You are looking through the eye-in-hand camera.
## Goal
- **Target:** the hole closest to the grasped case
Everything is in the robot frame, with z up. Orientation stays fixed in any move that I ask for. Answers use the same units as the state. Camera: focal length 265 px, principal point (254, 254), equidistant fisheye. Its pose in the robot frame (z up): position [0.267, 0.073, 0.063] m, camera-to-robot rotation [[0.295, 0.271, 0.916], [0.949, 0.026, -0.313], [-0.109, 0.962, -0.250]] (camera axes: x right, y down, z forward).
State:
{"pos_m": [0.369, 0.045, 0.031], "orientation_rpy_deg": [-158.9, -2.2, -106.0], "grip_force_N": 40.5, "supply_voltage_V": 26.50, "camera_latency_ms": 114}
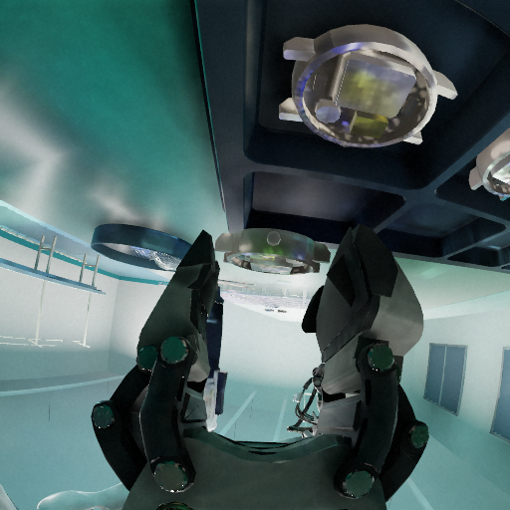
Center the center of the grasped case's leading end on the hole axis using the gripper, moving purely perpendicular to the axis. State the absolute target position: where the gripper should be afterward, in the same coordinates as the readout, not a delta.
[0.379, 0.060, 0.031]
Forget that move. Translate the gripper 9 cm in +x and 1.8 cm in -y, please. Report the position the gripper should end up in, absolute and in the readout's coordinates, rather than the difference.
[0.459, 0.027, 0.031]
